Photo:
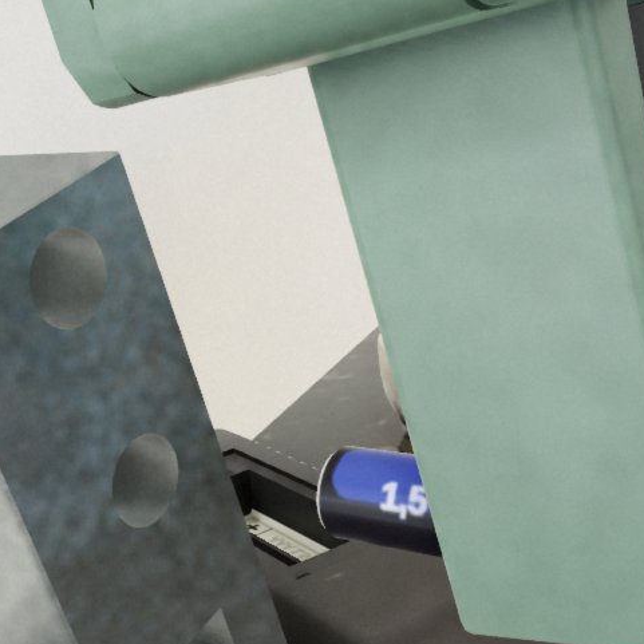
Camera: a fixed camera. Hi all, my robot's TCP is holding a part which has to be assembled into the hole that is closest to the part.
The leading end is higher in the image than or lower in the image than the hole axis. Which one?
higher

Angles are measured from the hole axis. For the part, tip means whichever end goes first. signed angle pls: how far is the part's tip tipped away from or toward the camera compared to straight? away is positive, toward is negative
-3°

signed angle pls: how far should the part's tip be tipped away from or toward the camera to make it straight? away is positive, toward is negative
+3°

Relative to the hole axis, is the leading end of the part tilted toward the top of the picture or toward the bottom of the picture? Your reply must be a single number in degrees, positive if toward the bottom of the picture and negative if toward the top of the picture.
2

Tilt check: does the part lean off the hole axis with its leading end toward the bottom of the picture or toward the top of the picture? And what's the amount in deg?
2° down

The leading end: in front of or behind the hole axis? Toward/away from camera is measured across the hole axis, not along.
in front

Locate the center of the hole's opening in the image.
(146, 480)

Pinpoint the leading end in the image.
(336, 490)

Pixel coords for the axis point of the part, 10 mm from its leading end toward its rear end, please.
(416, 503)

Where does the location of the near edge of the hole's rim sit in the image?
(113, 473)

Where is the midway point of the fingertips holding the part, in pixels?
(636, 524)

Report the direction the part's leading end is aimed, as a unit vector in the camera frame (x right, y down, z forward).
[-0.79, -0.04, 0.61]

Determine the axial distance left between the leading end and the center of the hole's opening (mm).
30.3

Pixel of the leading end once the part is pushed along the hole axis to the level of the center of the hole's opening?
(144, 451)

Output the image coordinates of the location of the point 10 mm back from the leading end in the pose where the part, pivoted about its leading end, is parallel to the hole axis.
(414, 506)
